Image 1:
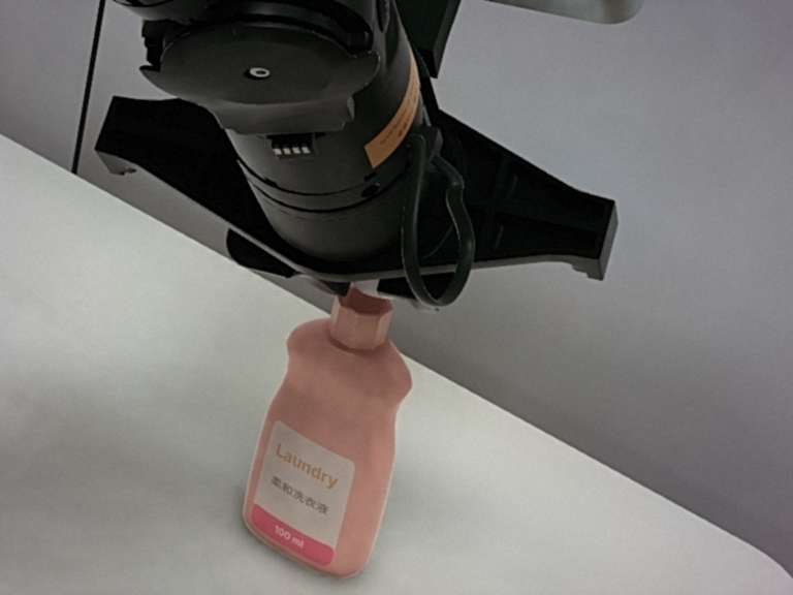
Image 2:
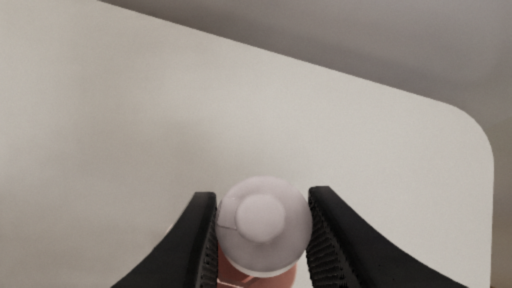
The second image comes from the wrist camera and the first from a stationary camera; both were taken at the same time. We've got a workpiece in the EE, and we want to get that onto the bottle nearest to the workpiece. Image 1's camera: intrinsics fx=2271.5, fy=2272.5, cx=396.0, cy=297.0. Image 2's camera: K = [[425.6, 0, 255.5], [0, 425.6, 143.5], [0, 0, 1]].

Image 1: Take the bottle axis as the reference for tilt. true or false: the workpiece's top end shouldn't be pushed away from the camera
true
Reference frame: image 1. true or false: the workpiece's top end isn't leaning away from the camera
false
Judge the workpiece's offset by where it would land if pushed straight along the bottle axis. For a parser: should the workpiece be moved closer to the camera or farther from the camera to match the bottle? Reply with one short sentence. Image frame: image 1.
It should be moved closer to the camera.
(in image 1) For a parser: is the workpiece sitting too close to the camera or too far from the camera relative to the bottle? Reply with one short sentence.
It is too far from the camera.
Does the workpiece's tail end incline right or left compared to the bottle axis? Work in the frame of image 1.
Left
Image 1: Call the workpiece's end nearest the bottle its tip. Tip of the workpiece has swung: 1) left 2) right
2
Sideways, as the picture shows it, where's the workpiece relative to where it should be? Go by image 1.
Too far right
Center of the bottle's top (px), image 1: [364, 300]
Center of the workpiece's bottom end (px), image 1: [388, 285]
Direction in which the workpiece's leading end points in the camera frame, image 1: [-0.08, 0.91, 0.40]
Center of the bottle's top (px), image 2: [241, 251]
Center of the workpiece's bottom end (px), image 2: [263, 232]
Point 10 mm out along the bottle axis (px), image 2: [246, 249]
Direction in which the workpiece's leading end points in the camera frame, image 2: [0.00, 0.39, 0.92]
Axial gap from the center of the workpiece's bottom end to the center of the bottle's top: 6 mm
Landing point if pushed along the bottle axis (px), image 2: [259, 234]
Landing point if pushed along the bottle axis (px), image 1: [384, 299]
